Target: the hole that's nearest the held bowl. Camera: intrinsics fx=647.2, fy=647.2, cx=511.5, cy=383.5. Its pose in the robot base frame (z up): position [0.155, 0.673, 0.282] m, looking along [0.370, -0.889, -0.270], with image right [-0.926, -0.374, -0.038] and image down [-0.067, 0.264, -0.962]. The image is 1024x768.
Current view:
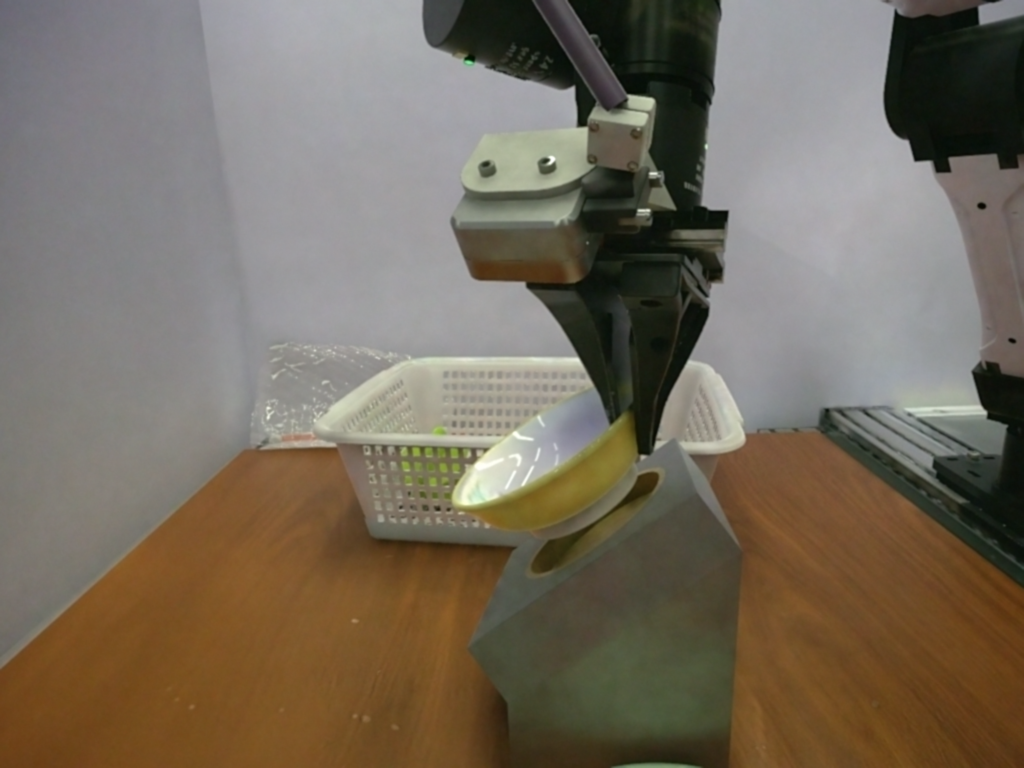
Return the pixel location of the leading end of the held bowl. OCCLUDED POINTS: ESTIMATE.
(584, 499)

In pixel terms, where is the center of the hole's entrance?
(593, 520)

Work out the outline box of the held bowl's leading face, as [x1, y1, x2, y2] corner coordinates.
[532, 462, 638, 540]

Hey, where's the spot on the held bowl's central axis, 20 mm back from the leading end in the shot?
(565, 470)

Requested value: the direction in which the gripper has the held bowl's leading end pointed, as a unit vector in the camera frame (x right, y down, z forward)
[0.54, 0.83, 0.16]

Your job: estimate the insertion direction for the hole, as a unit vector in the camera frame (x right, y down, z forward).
[0.61, 0.79, -0.02]

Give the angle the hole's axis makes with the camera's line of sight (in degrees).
77

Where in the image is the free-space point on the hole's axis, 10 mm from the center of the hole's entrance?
(582, 506)

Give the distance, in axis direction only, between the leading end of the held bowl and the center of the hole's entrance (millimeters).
13.1

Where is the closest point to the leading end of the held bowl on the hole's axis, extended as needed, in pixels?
(579, 501)

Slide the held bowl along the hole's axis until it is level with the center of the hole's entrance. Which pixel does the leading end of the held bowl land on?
(598, 518)

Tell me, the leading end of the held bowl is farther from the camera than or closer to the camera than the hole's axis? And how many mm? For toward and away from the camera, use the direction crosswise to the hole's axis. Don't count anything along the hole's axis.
Can't tell exactly from this view: somewhere between 11.0 mm closer and 0.0 mm. A closer look or another angle would help.

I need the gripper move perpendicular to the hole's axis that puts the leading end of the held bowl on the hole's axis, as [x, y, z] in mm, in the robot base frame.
[3.0, -1.3, -2.4]

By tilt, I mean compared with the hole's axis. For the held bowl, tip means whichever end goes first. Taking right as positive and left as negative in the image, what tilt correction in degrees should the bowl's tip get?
4°

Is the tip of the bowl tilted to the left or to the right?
The tip is tilted to the left.

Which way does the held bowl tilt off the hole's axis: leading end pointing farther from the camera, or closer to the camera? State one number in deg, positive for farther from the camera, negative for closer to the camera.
10

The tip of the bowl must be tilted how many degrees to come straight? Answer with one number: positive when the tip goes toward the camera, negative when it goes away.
+10°

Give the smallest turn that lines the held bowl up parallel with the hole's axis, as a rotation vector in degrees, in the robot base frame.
[5, 8, -4]
